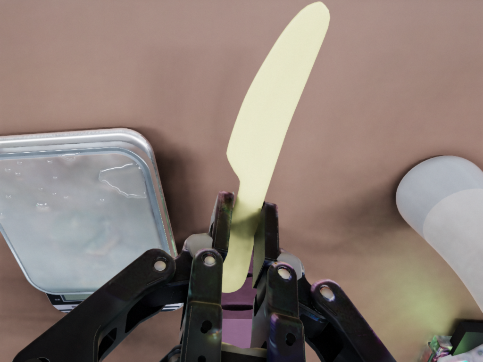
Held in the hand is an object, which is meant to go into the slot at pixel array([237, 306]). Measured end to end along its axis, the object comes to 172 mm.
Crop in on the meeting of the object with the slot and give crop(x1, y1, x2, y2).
crop(160, 160, 340, 340)
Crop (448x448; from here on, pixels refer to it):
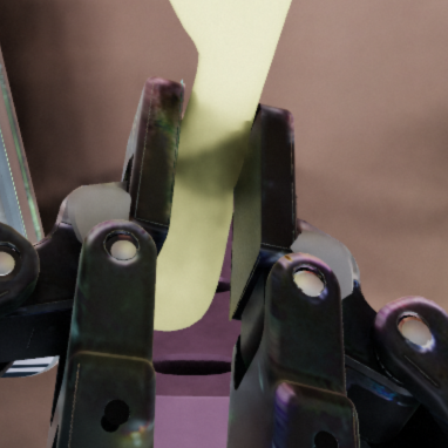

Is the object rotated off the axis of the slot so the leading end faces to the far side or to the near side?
Far side

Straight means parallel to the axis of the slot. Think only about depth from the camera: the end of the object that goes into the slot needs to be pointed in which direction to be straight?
Toward the camera

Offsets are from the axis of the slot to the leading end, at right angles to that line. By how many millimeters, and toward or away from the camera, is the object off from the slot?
5.0 mm toward the camera.

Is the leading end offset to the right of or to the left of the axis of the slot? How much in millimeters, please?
9.5 mm left

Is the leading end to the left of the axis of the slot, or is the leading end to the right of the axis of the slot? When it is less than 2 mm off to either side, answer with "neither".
Left

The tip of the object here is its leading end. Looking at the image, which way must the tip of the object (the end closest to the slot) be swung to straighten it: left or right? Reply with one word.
right

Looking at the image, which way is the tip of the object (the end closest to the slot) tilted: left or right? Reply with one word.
left

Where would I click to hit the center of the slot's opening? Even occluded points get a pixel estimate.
[192, 364]

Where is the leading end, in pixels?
[156, 326]

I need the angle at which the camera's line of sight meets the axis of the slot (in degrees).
40

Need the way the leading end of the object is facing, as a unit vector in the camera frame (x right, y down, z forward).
[-0.21, 0.75, 0.63]

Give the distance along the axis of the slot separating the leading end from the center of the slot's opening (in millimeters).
21.1
